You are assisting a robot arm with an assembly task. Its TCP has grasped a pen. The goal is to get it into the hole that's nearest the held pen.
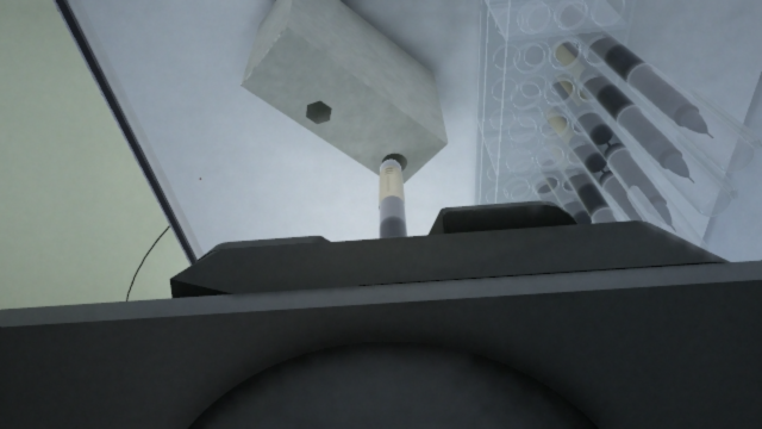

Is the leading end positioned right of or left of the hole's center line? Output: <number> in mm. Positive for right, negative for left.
-1.9
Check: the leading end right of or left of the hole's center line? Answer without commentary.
left
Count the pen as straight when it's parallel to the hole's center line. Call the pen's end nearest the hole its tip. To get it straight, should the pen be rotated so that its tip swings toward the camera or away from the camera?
Toward the camera
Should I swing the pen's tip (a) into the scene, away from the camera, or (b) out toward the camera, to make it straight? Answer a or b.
b
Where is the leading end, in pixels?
(390, 167)
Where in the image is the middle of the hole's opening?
(394, 163)
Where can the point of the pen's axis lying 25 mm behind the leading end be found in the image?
(391, 188)
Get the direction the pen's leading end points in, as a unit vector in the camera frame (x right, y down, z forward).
[0.00, -0.42, 0.91]
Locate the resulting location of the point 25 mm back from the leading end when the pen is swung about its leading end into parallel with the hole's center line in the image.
(392, 204)
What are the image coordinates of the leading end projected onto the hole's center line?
(394, 167)
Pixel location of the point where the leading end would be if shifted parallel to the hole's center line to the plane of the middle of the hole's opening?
(390, 163)
